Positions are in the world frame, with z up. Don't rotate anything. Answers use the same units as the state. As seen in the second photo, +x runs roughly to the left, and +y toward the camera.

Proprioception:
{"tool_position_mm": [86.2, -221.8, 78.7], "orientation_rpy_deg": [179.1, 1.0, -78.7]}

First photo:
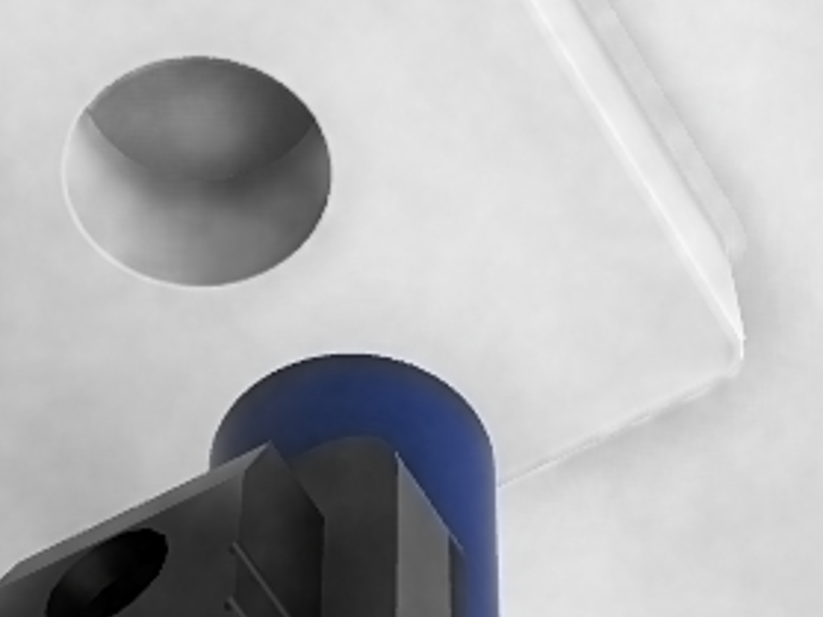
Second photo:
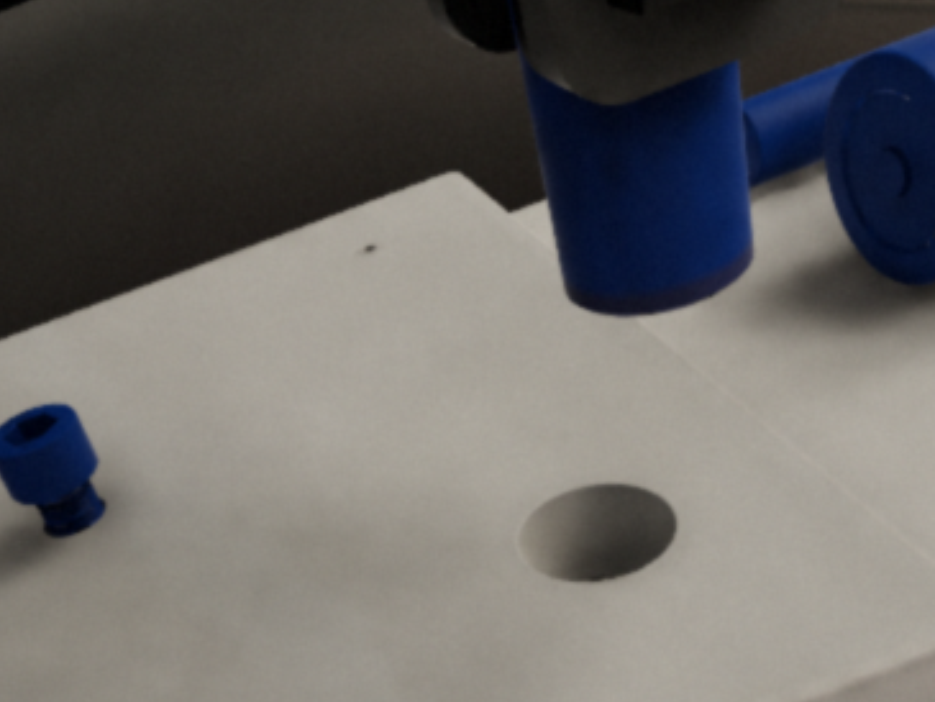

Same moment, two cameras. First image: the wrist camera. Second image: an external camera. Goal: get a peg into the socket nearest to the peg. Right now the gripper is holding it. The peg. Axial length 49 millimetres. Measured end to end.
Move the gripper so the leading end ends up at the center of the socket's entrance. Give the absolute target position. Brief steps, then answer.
Now at [86.2, -221.8, 78.7]
Move by [8.5, -4.6, -30.1]
x: 86.2 + 8.5 = 94.7
y: -221.8 - 4.6 = -226.4
z: 78.7 - 30.1 = 48.6
Answer: [94.7, -226.4, 48.6]

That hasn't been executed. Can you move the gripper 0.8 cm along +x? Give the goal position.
[94.2, -221.8, 78.7]
